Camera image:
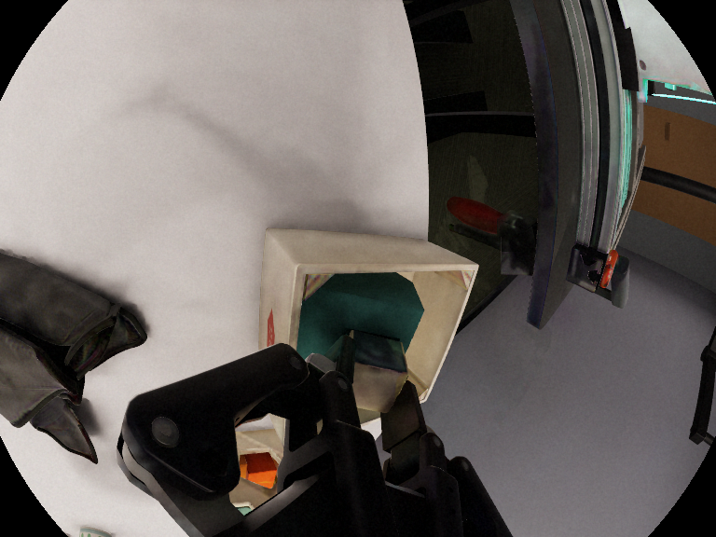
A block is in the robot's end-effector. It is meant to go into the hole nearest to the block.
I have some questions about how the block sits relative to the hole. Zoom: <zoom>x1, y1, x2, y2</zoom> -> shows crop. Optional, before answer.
<zoom>300, 290, 430, 420</zoom>
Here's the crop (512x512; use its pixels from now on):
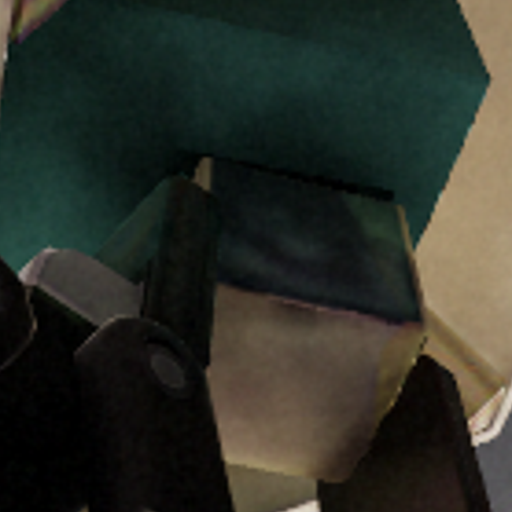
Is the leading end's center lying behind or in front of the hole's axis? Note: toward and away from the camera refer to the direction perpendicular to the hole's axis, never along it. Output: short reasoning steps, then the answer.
Leading end at (272, 261), hole at (256, 254)
Gap along the axis ≈ 4.2 mm
Pushed straight in, it lands at (271, 243)
Its miss has a component of 11.1 px toward the viewer
Scale that way ≈ 5.13 px/mm
Offset = 11.1 / 5.13 = 2.2 mm
Final answer: In front
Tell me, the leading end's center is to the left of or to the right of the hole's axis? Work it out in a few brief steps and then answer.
Leading end at (272, 261), hole at (256, 254)
Gap along the axis ≈ 4.2 mm
Pushed straight in, it lands at (271, 243)
Its miss has a component of 15.7 px to the right
Scale that way ≈ 6.91 px/mm
Offset = 15.7 / 6.91 = 2.3 mm
Final answer: Right
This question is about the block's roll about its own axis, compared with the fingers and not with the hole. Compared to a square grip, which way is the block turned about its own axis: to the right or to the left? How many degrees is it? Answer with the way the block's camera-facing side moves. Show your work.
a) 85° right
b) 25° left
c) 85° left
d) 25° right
Across its leading end, its midline runs from (173, 237) to (368, 283)
Square in the fingers, that would run from (194, 205) to (345, 312)
So it's rolled about 25° to the left
Final answer: b
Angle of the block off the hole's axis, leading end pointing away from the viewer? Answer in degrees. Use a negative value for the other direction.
5
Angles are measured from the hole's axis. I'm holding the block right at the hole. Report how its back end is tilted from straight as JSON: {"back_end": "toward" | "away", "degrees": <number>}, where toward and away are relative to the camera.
{"back_end": "toward", "degrees": 5}
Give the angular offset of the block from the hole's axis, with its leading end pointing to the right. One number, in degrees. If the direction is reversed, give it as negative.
1
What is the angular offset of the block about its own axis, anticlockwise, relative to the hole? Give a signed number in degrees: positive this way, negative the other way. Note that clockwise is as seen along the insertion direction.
-2
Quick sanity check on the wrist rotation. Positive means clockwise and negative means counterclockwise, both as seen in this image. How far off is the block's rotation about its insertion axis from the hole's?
2°
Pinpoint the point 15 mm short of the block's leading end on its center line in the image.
(274, 328)
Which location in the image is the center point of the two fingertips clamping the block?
(273, 317)
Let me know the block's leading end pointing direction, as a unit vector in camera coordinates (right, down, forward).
[0.01, -0.30, 0.95]
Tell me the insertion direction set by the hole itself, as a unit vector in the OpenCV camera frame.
[-0.01, -0.38, 0.92]
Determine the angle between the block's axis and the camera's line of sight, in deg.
36
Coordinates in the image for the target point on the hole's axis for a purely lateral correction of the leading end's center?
(256, 273)
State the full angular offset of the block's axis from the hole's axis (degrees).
5
